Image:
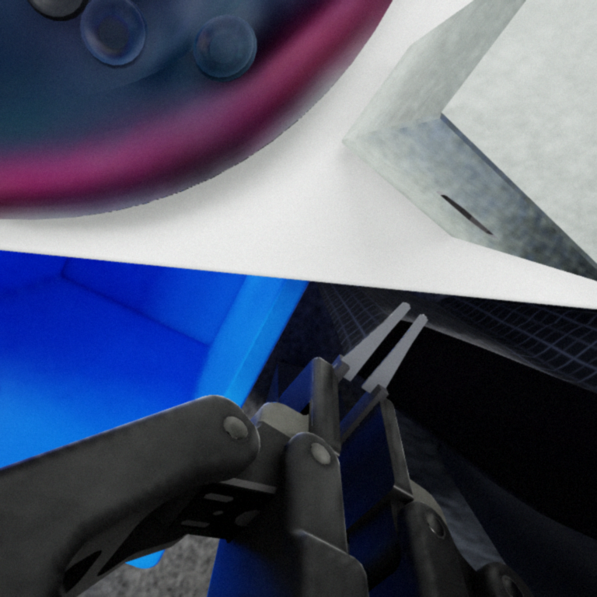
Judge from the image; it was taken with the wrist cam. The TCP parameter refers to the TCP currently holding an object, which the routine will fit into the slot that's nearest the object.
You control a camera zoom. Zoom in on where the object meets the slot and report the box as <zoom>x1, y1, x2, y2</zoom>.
<zoom>260, 170, 580, 490</zoom>
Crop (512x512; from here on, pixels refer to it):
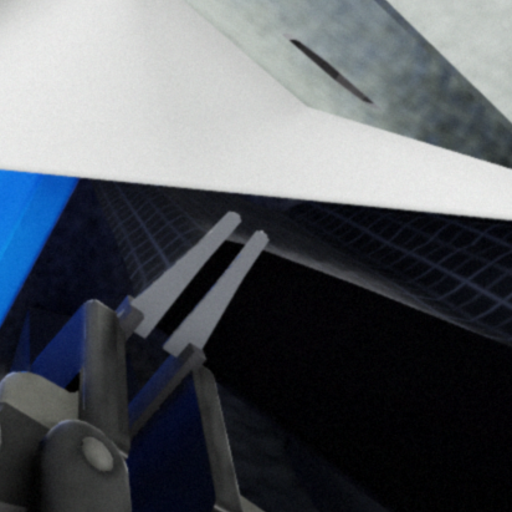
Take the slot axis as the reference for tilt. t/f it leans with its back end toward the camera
false
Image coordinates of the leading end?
(251, 223)
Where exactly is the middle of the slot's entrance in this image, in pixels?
(331, 71)
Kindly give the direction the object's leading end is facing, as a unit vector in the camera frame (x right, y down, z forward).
[0.58, -0.79, -0.21]
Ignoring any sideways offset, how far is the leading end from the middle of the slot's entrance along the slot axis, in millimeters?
27.8 mm
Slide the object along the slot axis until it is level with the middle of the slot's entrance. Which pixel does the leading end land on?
(356, 93)
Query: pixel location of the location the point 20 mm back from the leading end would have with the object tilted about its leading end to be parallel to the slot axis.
(179, 311)
